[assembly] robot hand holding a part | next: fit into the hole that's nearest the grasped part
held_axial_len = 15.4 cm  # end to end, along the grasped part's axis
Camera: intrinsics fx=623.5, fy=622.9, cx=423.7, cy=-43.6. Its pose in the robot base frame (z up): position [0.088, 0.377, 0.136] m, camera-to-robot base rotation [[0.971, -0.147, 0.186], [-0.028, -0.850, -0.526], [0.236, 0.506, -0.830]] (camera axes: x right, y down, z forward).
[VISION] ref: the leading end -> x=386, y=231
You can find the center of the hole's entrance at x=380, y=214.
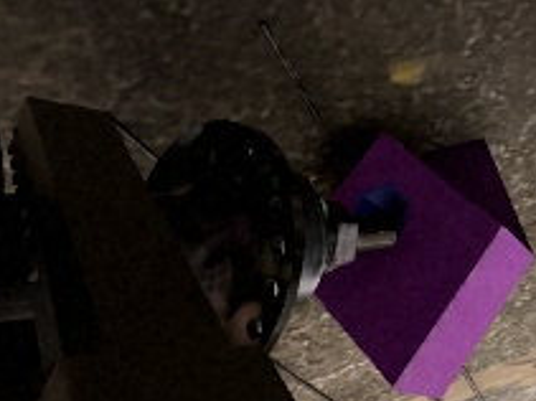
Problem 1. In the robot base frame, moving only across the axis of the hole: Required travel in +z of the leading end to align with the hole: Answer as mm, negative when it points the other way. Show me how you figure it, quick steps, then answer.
Move right ≈ -5.0 mm, along [0.88, 0.32, 0.34]
Move down in the image ≈ -6.4 mm, along [-0.23, -0.33, 0.92]
z: -5.0 × 0.34 + -6.4 × 0.92 = -7.6 mm
So: -7.6
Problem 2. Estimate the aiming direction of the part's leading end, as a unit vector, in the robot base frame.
[0.62, -0.69, -0.38]
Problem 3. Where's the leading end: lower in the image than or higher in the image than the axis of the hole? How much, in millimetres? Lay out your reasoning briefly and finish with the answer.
Leading end at x=386, y=231, hole at x=380, y=214
Gap along the axis ≈ 6.6 mm
Pushed straight in, it lands at x=397, y=238
Its miss has a component of 26.3 px down in the image
Scale that way ≈ 4.11 px/mm
Offset = 26.3 / 4.11 = 6.4 mm
So: 6.4 mm lower
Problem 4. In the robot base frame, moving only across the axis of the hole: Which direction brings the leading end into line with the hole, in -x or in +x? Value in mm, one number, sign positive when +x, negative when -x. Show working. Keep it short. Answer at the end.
Move right ≈ -5.0 mm, along [0.88, 0.32, 0.34]
Move down in the image ≈ -6.4 mm, along [-0.23, -0.33, 0.92]
x: -5.0 × 0.88 + -6.4 × -0.23 = -2.9 mm
So: -2.9
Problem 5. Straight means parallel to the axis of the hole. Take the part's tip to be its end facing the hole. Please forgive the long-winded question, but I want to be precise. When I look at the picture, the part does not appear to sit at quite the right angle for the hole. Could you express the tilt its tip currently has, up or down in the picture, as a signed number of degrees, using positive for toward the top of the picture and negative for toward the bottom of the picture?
+15°
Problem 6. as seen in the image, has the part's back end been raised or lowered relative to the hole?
it's been lowered.
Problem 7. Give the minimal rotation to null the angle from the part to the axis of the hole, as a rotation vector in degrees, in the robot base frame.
[-11, -1, -16]
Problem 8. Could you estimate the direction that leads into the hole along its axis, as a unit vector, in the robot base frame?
[0.40, -0.89, -0.22]
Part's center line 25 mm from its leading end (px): x=318, y=237
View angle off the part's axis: 35°
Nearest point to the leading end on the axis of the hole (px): x=369, y=207
